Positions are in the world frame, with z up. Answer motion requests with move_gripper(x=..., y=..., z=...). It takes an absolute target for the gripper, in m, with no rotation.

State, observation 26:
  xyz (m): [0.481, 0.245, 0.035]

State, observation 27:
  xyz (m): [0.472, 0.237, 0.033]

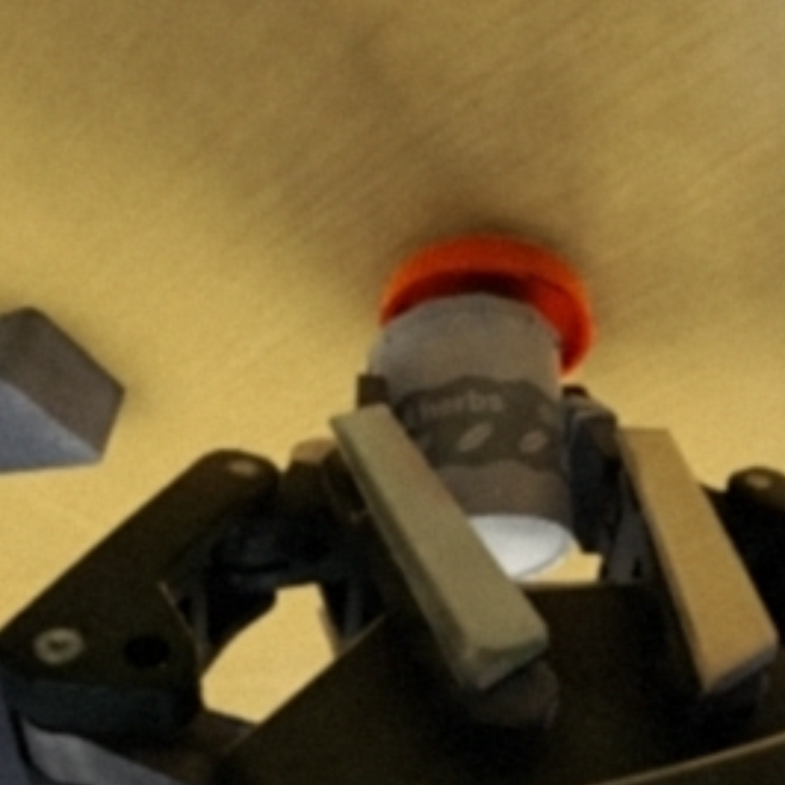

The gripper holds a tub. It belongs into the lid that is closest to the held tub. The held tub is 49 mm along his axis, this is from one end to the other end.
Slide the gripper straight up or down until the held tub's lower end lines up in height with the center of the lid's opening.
move_gripper(x=0.472, y=0.237, z=0.025)
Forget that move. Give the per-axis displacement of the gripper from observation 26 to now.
[-0.009, -0.008, -0.002]
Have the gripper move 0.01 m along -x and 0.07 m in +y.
move_gripper(x=0.462, y=0.307, z=0.033)
